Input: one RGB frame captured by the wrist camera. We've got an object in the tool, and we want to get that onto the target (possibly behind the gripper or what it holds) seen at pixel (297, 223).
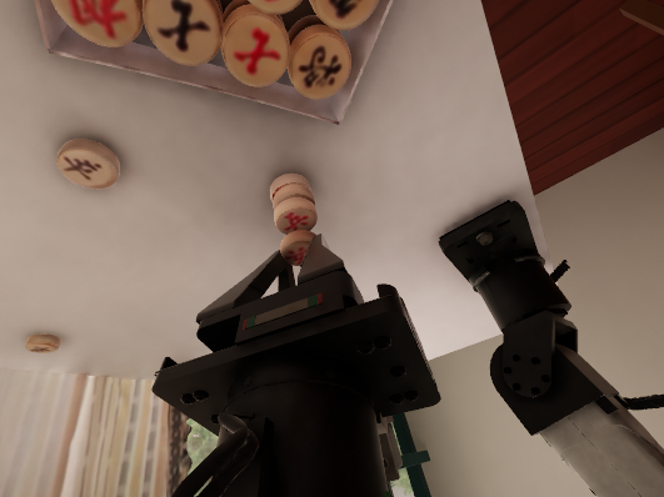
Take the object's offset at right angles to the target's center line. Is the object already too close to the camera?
No
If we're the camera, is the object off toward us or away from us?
away from us
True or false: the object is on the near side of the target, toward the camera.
False
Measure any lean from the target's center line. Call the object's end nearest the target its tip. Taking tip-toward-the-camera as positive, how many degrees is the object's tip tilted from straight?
-4.6 degrees
